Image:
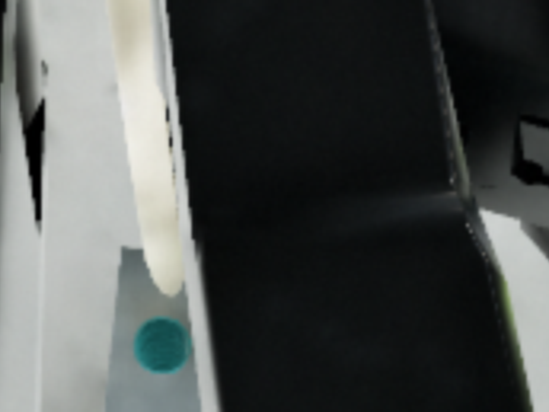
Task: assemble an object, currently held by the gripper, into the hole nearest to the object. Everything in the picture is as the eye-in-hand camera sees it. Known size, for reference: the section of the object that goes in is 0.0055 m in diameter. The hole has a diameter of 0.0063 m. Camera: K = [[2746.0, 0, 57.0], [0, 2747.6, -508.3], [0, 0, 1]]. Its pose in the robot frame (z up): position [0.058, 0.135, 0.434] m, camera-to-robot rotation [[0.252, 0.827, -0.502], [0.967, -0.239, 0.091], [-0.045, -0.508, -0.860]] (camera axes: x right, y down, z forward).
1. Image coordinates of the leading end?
(170, 286)
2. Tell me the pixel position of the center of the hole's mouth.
(162, 345)
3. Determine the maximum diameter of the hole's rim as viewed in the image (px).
53
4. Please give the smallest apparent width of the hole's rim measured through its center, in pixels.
51
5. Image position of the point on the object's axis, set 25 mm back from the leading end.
(164, 232)
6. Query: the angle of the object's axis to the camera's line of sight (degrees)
14.1
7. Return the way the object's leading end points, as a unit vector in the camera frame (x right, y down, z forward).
[0.06, 0.50, 0.86]
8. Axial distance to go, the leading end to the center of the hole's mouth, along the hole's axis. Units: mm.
Hard to tell when looking along the axis: roughly 0 to 17 mm. A look from the side would settle it.
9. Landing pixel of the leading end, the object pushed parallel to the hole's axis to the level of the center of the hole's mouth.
(170, 293)
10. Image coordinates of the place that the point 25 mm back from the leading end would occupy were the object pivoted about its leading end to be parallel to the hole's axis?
(168, 230)
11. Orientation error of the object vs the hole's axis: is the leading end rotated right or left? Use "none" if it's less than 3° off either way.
none
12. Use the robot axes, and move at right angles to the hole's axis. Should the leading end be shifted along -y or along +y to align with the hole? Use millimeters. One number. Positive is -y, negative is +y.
2.8
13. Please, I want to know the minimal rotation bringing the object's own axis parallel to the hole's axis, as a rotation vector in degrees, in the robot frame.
[-1, 0, 0]
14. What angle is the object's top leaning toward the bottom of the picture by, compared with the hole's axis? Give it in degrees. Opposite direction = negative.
0.4
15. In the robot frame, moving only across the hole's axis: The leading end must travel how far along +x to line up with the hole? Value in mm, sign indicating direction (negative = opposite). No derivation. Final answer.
5.9
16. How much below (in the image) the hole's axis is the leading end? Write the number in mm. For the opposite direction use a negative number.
-6.4
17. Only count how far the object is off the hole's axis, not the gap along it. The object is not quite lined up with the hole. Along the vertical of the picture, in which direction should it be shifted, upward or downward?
Downward
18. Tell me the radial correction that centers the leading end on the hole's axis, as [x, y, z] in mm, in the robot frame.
[5.9, -2.8, 0.0]
